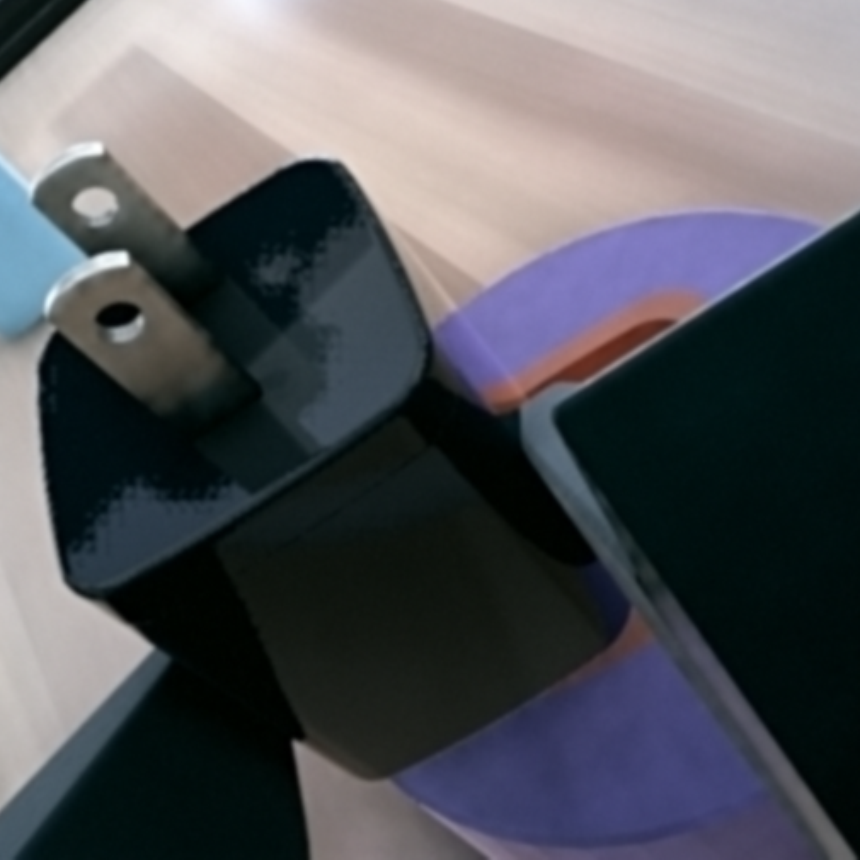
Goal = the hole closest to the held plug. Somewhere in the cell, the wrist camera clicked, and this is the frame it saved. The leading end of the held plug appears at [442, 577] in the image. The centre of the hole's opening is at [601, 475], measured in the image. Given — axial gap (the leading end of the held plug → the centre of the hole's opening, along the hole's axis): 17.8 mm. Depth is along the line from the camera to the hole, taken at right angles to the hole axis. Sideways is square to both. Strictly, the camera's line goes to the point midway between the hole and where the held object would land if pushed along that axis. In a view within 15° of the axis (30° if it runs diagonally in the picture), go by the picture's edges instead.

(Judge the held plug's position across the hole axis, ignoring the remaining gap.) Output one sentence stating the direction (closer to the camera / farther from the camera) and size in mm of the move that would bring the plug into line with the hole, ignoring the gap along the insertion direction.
Move it 12 mm farther from the camera.
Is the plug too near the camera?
Yes
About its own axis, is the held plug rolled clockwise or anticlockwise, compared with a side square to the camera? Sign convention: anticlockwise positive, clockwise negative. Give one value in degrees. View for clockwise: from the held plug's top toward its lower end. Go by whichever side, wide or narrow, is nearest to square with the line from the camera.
-20
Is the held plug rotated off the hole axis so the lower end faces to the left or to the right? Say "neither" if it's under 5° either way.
neither
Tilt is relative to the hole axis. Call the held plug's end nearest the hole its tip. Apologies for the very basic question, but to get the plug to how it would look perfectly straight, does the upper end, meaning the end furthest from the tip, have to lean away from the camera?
Yes
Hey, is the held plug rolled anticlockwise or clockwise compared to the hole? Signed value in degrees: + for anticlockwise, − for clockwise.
1
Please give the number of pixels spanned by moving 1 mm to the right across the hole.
9.3
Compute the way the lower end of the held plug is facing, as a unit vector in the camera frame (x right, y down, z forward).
[0.50, 0.59, 0.63]
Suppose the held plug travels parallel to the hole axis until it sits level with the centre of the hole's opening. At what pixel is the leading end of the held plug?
[532, 665]
